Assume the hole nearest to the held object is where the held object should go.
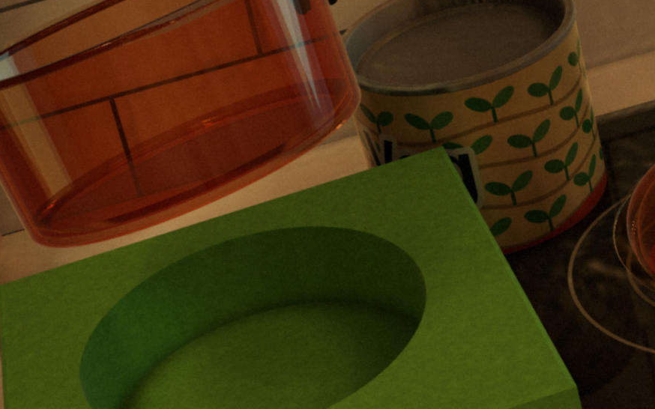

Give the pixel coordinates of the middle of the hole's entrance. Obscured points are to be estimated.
(251, 326)
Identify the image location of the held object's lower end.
(198, 169)
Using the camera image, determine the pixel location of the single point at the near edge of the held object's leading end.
(204, 208)
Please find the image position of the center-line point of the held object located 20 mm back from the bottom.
(161, 87)
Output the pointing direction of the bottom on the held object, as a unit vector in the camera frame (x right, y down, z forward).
[0.39, 0.90, 0.22]
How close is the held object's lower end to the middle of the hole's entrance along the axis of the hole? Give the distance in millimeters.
42.8 mm
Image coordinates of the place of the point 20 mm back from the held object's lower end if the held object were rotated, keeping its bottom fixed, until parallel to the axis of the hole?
(173, 91)
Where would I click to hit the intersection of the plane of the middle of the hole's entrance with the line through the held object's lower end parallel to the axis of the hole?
(249, 326)
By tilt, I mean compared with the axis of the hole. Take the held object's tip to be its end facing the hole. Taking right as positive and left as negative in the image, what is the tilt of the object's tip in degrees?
6°
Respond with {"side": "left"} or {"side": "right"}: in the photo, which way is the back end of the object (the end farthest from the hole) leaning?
{"side": "left"}
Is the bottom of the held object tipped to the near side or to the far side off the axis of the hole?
near side
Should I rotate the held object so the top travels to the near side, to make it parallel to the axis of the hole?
yes
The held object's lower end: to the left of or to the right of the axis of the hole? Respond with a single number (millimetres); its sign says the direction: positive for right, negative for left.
-0.4
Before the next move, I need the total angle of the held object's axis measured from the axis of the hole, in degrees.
17 deg
